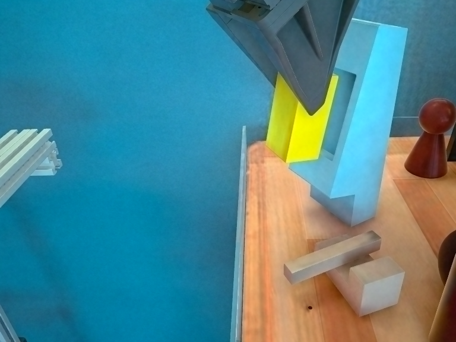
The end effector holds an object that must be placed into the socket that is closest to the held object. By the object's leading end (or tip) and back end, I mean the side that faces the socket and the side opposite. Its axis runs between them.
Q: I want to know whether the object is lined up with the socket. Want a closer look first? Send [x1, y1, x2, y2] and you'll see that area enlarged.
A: [220, 0, 430, 210]
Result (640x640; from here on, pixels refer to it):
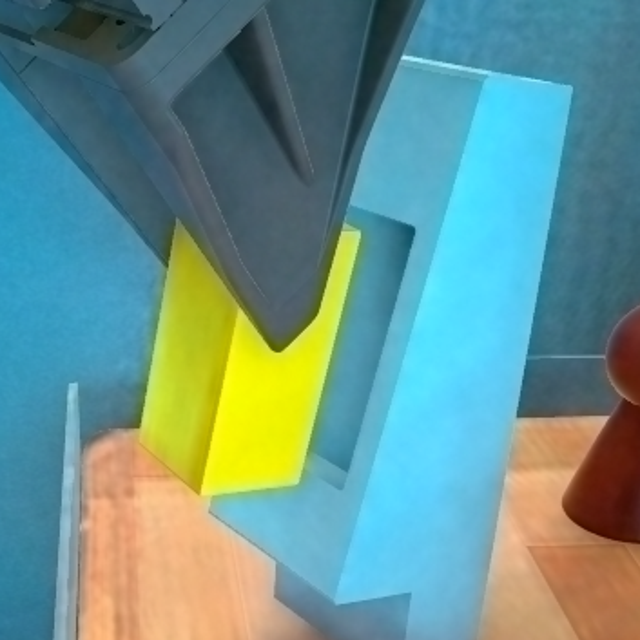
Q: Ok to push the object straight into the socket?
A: No. Tilt the object's back end 4° to the near side, pivoting on its leading end. Turn it 2° counterclockwise, as seen from its back end. Then slide it straight in.
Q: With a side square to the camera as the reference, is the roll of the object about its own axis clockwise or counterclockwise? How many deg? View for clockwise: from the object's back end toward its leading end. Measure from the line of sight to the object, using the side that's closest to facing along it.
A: Clockwise, 23°
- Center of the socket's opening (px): (330, 344)
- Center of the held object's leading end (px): (292, 342)
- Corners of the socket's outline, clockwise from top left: (318, 194), (417, 227), (342, 492), (259, 441)
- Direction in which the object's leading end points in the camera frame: [0.90, -0.11, 0.41]
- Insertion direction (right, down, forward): [0.87, -0.09, 0.48]
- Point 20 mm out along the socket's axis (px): (265, 345)
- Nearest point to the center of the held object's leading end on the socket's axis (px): (290, 345)
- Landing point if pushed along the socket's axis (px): (332, 340)
